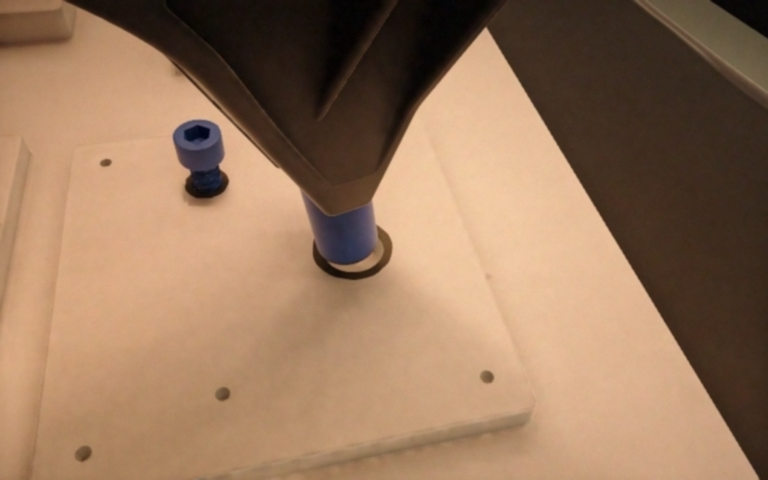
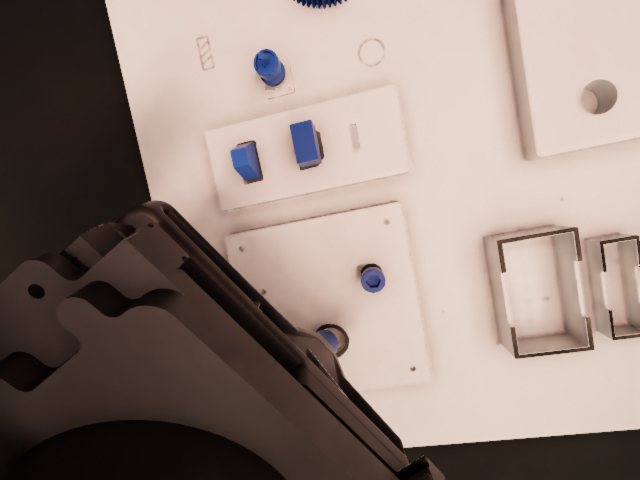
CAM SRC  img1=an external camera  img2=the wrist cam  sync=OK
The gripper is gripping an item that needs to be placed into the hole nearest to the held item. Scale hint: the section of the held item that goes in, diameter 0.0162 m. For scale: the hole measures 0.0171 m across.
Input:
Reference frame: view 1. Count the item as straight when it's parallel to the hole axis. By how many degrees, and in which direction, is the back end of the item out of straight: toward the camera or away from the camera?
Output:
6°, toward the camera
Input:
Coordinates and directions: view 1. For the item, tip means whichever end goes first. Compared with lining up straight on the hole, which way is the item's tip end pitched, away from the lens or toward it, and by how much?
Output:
Away from the lens, 6°
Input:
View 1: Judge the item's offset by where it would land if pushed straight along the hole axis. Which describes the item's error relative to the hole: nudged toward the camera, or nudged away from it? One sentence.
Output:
It's nudged toward the camera.
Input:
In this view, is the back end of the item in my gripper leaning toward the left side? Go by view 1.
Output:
Yes
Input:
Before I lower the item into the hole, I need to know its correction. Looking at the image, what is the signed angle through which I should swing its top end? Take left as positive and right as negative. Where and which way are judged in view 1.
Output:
-8°
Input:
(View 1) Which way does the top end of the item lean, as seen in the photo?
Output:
Left
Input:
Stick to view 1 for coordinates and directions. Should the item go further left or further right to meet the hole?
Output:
right
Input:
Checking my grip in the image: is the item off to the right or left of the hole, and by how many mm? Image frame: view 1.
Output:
Left, 1.5 mm
